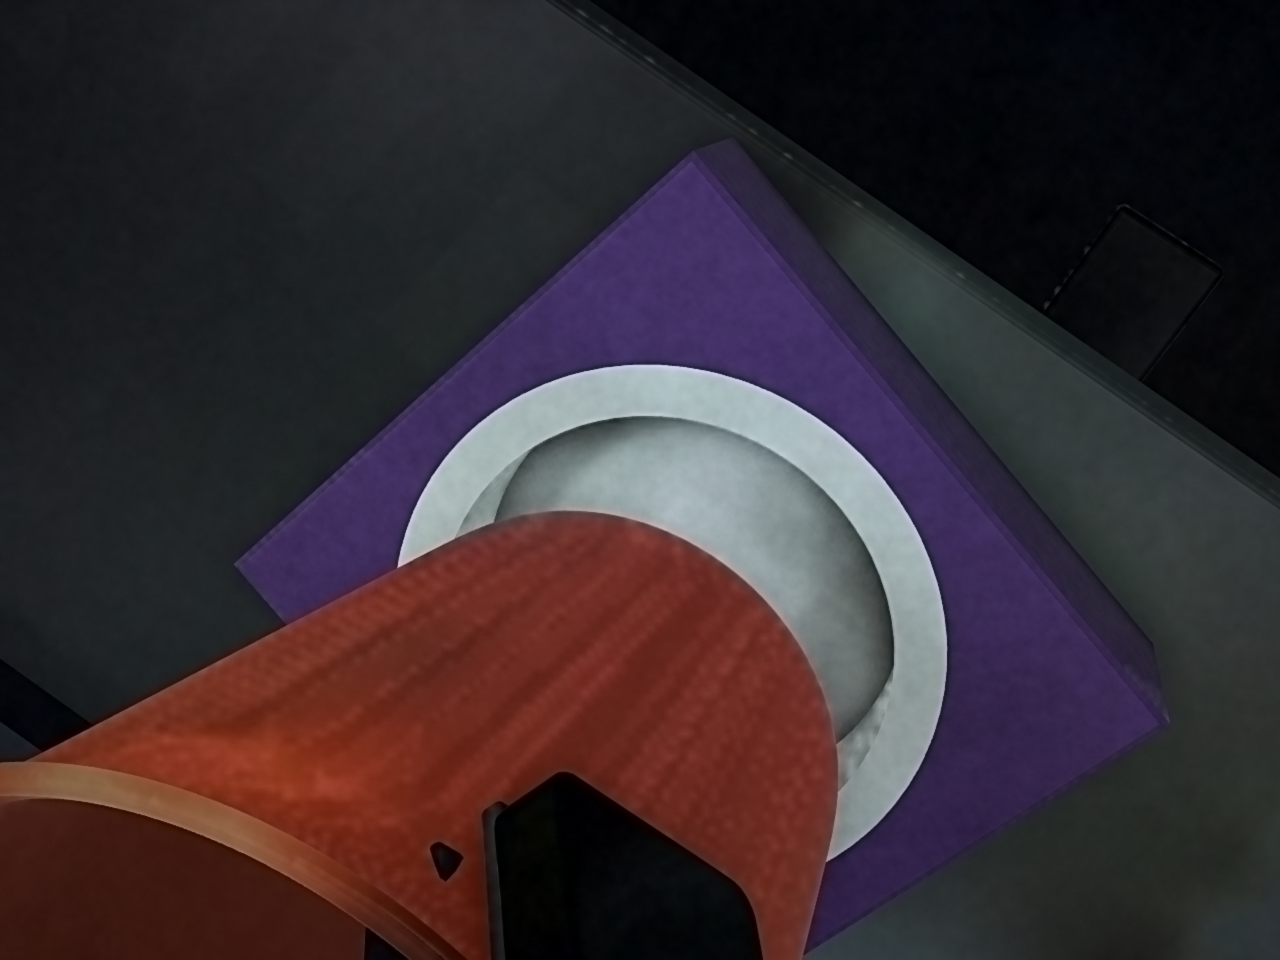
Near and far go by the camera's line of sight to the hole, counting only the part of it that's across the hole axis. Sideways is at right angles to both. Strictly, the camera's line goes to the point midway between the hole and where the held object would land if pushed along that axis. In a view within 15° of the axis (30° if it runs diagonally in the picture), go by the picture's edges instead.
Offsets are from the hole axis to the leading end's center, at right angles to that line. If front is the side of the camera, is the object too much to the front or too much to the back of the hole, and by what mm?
Too much to the back, 1 mm.

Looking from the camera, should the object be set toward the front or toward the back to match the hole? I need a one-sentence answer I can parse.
It should be set toward the front.

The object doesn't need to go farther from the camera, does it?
No, it doesn't.

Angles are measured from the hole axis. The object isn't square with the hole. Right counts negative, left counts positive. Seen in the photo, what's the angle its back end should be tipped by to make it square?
-4°

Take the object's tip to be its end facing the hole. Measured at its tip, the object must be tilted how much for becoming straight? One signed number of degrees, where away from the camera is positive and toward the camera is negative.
+7°
